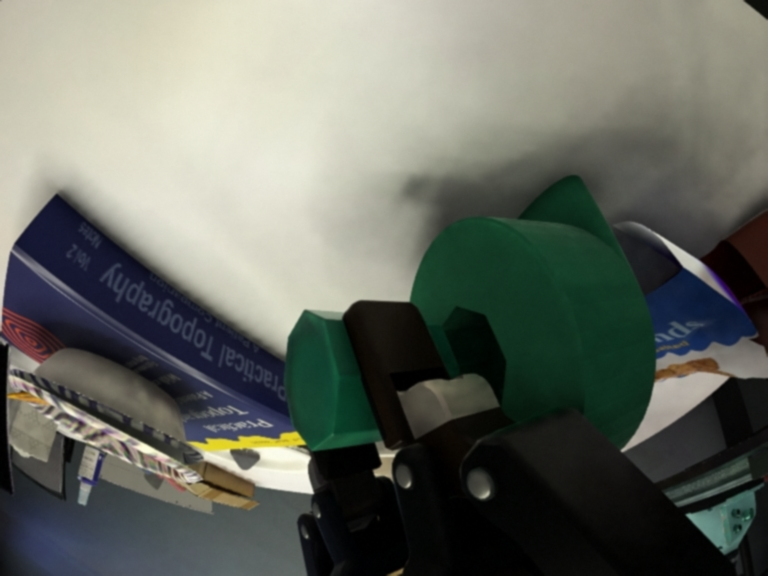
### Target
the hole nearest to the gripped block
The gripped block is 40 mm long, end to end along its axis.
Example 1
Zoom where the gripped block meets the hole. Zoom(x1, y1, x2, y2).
zoom(260, 220, 570, 530)
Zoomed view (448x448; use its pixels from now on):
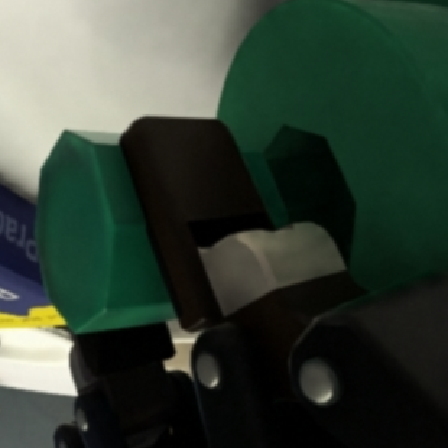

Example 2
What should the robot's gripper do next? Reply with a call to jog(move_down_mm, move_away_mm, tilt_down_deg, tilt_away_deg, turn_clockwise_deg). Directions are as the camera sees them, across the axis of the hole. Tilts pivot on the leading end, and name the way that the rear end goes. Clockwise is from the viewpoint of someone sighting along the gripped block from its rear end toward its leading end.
jog(0.1, -10.2, 4, 15, 0)
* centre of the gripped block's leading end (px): (227, 223)
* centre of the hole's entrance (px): (298, 212)
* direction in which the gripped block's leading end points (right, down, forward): [0.83, 0.10, 0.55]
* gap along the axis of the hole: 13 mm
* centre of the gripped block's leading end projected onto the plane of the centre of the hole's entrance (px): (276, 215)
